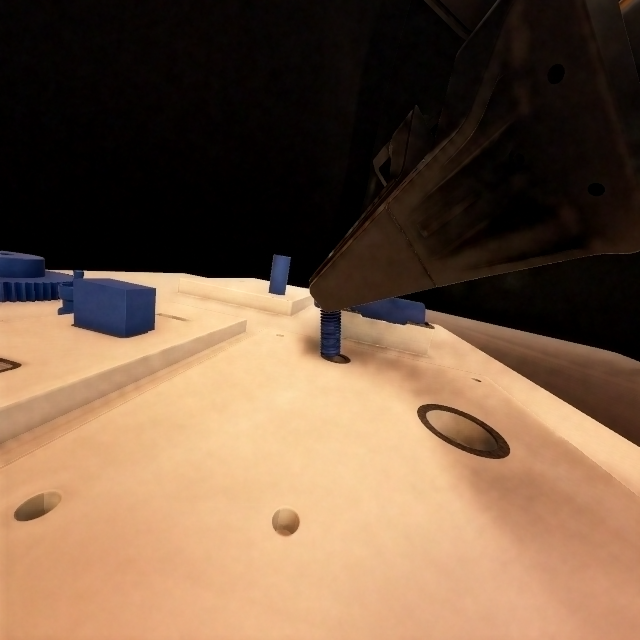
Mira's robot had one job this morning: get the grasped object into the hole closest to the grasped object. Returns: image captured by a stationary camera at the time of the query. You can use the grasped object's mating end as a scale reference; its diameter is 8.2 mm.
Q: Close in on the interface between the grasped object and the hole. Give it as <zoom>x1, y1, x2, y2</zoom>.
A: <zoom>290, 290, 390, 390</zoom>
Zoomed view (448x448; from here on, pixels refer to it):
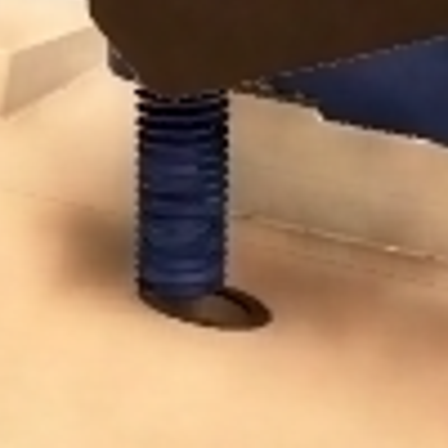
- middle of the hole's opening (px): (204, 302)
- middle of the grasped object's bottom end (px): (181, 282)
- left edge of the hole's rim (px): (157, 291)
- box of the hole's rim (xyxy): [157, 284, 251, 321]
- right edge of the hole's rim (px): (251, 312)
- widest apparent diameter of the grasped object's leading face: 90 px
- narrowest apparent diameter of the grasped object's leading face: 38 px
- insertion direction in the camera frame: [-0.18, 0.96, 0.20]
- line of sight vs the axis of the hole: 71°
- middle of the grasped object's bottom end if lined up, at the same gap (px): (208, 283)
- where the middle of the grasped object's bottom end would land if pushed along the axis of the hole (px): (177, 301)
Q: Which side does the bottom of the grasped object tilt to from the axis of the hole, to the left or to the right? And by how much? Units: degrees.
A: right, 9°
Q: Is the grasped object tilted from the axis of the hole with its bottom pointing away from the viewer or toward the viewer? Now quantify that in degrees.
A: away, 7°
